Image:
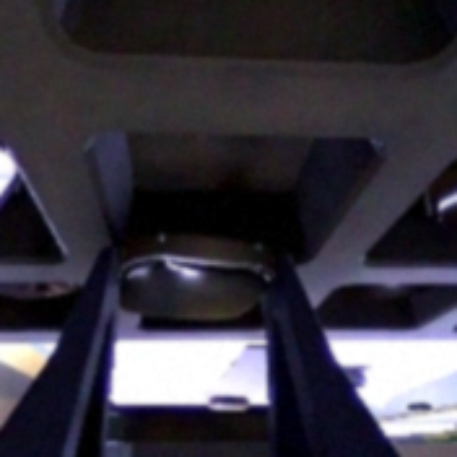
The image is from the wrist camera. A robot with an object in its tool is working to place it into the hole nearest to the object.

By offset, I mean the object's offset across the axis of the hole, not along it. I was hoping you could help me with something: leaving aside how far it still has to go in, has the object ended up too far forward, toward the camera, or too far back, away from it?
back
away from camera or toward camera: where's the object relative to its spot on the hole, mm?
away from camera, 20.1 mm
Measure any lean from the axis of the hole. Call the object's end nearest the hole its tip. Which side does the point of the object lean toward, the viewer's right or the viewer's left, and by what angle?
The viewer's right, 2°
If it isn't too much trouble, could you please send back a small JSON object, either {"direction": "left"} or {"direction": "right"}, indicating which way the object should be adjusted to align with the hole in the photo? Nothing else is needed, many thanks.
{"direction": "right"}
